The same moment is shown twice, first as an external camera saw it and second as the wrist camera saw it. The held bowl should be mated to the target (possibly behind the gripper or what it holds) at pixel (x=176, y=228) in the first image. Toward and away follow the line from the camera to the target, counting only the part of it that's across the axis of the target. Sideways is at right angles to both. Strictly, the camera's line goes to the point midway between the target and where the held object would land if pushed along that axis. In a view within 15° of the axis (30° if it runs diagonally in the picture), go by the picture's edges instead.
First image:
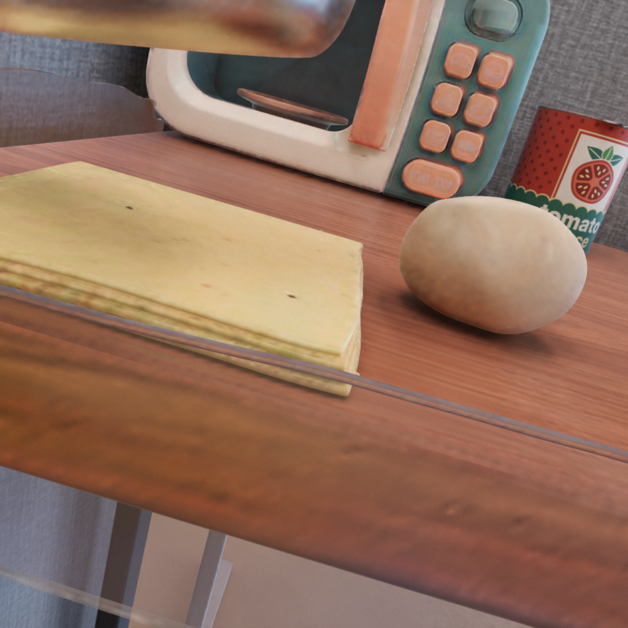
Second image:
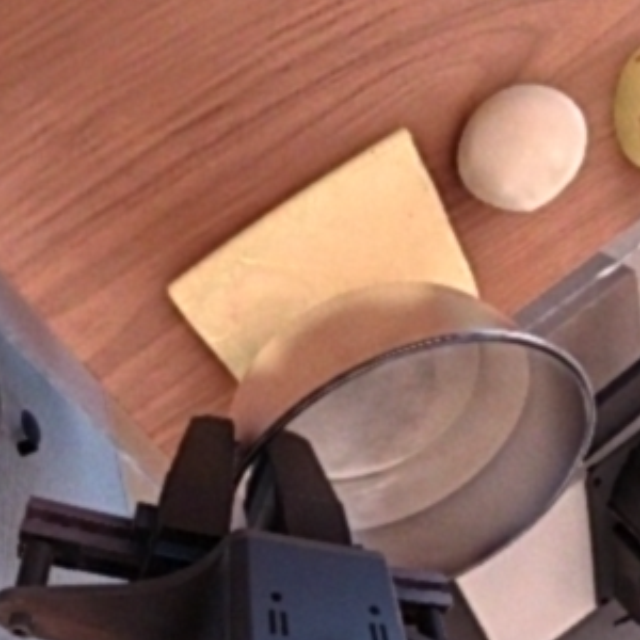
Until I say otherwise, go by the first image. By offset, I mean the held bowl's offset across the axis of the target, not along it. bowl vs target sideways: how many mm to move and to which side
15.7 mm, right
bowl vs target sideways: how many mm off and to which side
15.7 mm, left
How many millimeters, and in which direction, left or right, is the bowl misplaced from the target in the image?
15.7 mm, left
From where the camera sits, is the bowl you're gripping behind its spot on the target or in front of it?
Behind
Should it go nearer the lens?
Yes
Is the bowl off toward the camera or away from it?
away
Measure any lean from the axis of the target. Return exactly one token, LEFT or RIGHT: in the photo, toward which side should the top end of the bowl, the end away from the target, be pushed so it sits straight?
RIGHT
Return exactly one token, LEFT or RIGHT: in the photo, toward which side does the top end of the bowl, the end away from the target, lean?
LEFT
